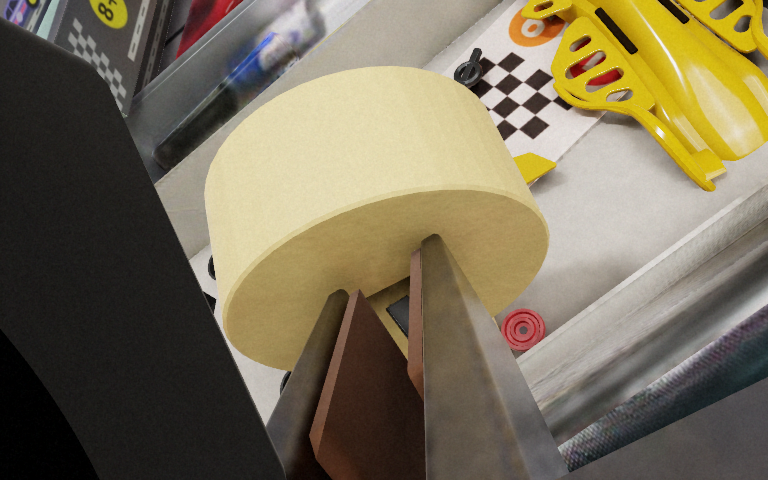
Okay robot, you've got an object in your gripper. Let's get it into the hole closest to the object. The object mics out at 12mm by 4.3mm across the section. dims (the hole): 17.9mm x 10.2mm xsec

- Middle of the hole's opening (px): (393, 297)
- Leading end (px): (411, 296)
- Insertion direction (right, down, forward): [-0.27, -0.80, 0.54]
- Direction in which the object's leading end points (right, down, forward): [-0.39, -0.82, 0.41]
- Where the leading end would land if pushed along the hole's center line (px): (406, 283)

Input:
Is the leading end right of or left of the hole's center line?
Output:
Right

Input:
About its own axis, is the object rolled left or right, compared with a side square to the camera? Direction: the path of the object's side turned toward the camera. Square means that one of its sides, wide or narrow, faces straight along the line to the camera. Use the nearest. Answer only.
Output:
Right

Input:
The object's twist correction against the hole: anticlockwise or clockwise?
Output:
The twist correction is anticlockwise.

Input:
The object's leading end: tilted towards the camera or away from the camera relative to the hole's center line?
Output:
Towards

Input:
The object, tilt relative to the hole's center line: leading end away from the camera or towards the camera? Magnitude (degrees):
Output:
9° towards

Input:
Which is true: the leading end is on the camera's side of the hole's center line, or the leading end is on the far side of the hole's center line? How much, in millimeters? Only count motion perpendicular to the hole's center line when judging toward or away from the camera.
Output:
4.2 mm to the camera's side

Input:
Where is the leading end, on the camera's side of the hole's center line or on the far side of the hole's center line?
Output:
Camera's side
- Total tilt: 11°
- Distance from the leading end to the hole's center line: 5.6 mm
